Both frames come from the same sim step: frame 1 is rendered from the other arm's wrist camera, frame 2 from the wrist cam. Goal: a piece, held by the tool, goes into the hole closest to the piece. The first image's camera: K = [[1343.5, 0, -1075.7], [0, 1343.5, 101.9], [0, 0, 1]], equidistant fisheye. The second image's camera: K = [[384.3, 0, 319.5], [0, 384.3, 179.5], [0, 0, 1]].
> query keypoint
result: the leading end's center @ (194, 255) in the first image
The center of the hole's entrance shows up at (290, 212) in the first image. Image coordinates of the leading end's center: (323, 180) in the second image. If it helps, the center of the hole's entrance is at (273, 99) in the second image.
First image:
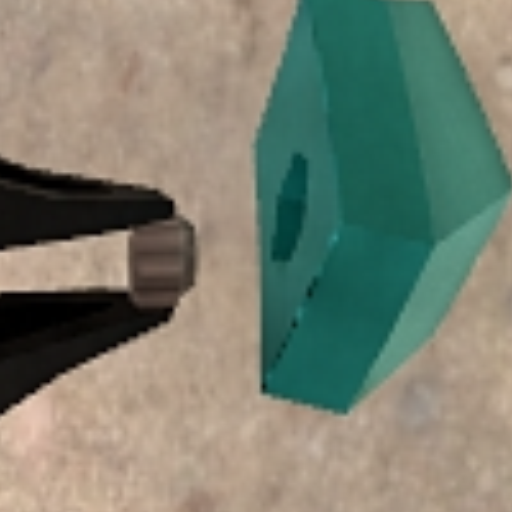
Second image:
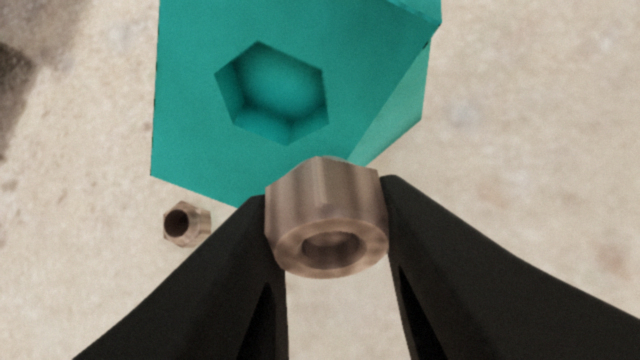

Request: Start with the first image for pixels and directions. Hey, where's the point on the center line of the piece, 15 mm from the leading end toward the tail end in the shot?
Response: (133, 258)
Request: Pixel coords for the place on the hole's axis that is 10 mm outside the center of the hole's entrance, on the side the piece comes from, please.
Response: (251, 203)
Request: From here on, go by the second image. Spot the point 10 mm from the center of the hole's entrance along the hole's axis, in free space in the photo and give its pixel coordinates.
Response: (260, 128)
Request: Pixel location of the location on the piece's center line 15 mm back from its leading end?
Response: (330, 249)
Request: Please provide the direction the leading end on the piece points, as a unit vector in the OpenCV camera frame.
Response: [-0.08, -0.74, 0.66]
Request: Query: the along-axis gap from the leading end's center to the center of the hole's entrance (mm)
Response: 20.1 mm
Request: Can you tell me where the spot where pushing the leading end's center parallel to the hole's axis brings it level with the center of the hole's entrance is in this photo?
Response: (339, 113)
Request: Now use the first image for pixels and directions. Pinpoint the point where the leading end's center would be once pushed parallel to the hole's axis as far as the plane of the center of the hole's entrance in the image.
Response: (270, 273)
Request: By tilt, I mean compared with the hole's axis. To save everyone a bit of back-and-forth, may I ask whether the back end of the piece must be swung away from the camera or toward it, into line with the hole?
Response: Toward
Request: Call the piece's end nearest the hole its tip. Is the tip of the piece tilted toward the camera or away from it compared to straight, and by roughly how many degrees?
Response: Toward the camera, 5°
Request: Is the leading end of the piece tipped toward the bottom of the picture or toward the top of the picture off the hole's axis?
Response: up
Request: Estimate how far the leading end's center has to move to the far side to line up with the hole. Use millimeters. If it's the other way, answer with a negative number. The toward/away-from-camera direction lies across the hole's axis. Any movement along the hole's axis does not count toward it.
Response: -6.7
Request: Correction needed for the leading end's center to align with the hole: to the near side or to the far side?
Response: near side
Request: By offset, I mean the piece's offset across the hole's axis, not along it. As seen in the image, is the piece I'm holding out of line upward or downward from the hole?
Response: downward
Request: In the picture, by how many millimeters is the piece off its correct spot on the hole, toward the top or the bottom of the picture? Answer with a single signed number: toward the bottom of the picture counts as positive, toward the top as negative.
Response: +13.4 mm
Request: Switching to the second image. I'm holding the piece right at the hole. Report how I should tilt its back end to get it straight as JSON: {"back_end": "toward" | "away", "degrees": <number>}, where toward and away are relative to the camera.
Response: {"back_end": "away", "degrees": 5}
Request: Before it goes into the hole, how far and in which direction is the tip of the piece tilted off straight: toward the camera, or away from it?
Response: 5° away from the camera
